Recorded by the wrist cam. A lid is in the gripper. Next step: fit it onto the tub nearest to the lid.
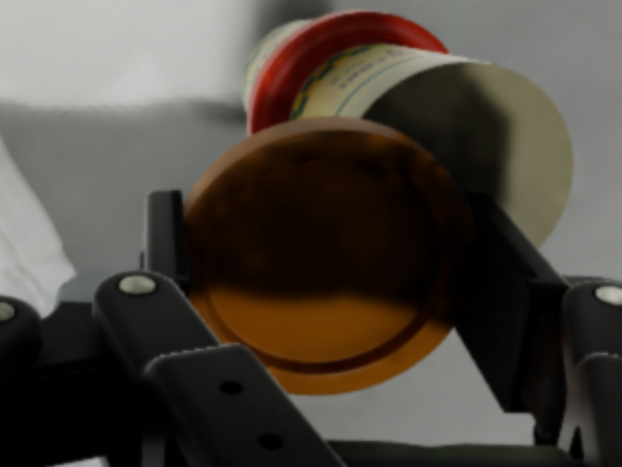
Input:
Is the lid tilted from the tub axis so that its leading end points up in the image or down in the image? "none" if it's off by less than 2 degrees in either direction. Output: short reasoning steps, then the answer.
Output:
Leading end at [317, 253]
10 mm back along its center line: [328, 282]
If it were straight, that would be at [333, 274]
The difference has a component of 7.6 px down in the image
At about 5.69 px/mm, that's 7.6 / 5.69 = 1.3 mm
Its rear end leans asin(1.3 / 10) = 7° that way, so its leading end points up in the image
Final answer: Up
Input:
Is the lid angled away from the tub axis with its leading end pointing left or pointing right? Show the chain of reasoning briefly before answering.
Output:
Leading end at [317, 253]
10 mm back along its center line: [328, 282]
If it were straight, that would be at [333, 274]
The difference has a component of 4.1 px left
At about 6.04 px/mm, that's 4.1 / 6.04 = 0.7 mm
Its rear end leans asin(0.7 / 10) = 4° that way, so its leading end points right
Final answer: Right
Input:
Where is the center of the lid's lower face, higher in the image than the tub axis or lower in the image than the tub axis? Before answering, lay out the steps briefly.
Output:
Leading end at [317, 253], tub at [454, 181]
Gap along the axis ≈ 6.5 mm
Pushed straight on, it lands at [308, 241]
Its miss has a component of 58.8 px down in the image
Scale that way ≈ 5.32 px/mm
Offset = 58.8 / 5.32 = 11.1 mm
Final answer: Lower
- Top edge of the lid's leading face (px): [331, 116]
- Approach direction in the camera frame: [-0.03, -0.28, 0.96]
